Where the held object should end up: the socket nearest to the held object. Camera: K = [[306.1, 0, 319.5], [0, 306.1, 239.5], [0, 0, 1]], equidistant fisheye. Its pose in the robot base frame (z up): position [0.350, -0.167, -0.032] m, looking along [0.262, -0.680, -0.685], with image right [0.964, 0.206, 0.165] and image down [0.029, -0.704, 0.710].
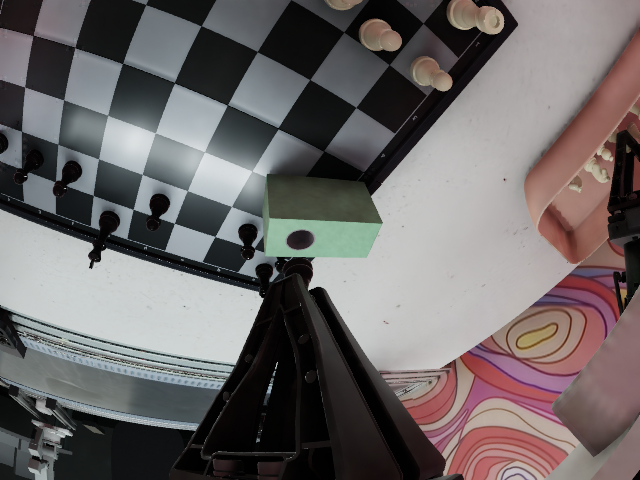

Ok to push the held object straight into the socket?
No. Move the held object 3.2 mm right and 9.6 mm away from the camera. Then slide it straight in.
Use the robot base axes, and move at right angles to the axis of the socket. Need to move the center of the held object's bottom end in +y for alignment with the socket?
no
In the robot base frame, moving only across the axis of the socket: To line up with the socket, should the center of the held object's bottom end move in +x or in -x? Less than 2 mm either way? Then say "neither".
+x
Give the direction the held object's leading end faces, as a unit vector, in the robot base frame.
[-0.02, -0.03, -1.00]
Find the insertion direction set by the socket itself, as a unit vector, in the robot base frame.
[0.00, 0.00, -1.00]
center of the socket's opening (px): (300, 240)
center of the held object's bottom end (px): (297, 267)
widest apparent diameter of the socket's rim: 28 px
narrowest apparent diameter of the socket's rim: 19 px
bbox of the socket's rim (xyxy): [286, 230, 314, 249]
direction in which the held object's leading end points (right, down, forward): [-0.19, -0.69, 0.70]
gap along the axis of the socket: 24.0 mm
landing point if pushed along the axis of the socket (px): (291, 226)
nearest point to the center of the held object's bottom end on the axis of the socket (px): (307, 279)
